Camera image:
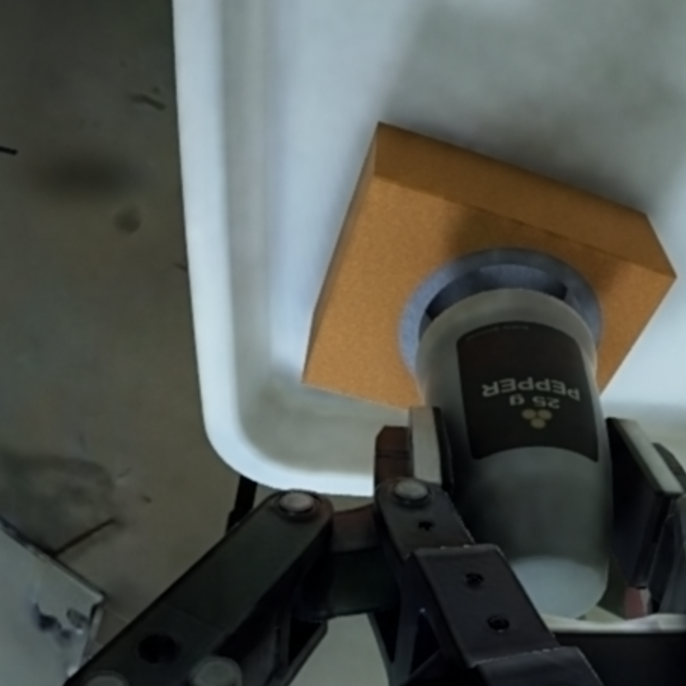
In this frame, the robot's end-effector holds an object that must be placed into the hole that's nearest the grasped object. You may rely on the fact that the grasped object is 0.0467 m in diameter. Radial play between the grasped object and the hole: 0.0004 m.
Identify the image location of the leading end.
[505, 362]
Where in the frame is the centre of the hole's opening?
[501, 335]
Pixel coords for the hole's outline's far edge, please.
[510, 396]
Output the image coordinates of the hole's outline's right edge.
[584, 323]
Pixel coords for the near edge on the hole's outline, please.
[490, 265]
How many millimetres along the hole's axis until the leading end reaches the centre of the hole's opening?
19.9 mm
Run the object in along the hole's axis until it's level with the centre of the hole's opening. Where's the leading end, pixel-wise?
[498, 316]
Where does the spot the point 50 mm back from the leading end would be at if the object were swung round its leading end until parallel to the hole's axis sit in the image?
[525, 516]
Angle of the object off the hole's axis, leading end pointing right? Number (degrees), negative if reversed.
0
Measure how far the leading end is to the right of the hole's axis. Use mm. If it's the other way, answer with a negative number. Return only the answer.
-0.1
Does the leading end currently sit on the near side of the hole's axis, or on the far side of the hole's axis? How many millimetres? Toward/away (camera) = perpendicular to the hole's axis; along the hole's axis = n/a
Near side, 7.1 mm
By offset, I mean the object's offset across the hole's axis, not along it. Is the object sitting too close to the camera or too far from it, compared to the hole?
Too close
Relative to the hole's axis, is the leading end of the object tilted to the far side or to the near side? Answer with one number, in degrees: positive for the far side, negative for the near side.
0
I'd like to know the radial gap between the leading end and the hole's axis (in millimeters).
7.1 mm
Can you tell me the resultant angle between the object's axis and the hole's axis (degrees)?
0 deg
